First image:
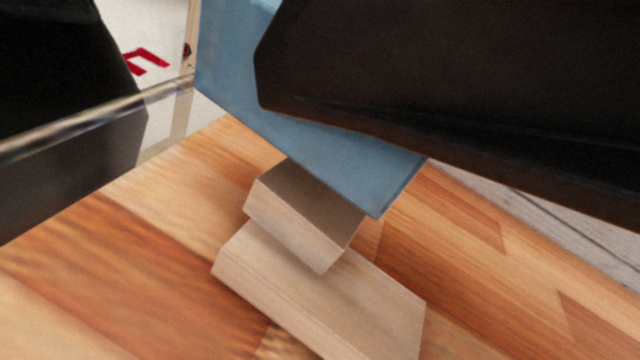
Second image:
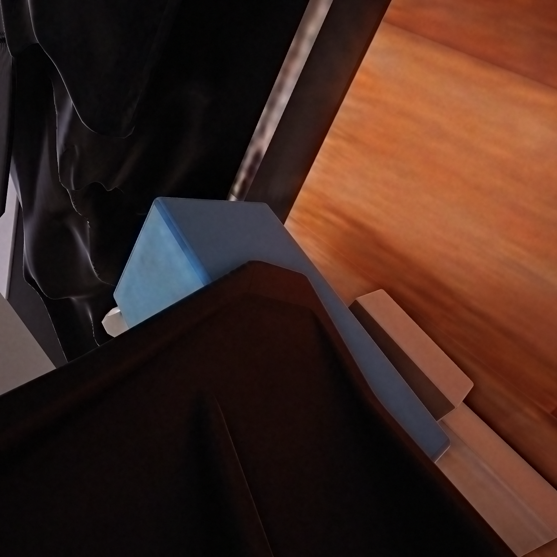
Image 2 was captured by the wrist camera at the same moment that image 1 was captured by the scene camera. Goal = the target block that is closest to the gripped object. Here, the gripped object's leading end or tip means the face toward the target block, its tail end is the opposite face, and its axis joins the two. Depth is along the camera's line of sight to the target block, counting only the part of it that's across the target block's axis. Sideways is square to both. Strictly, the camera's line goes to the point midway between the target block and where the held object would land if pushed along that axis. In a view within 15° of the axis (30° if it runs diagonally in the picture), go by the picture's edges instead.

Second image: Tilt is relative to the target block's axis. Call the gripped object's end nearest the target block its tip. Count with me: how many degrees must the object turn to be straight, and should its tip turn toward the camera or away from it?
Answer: 2.1 degrees, away from the camera.
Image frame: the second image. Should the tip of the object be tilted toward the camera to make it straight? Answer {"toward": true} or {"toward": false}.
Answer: {"toward": false}
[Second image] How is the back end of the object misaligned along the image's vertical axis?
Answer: Tilted up
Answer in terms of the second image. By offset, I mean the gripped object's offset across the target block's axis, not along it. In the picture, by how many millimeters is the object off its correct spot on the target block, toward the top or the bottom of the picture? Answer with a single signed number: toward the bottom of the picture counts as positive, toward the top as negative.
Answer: -14 mm
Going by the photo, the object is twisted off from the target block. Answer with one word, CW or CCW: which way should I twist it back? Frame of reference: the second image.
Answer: CCW
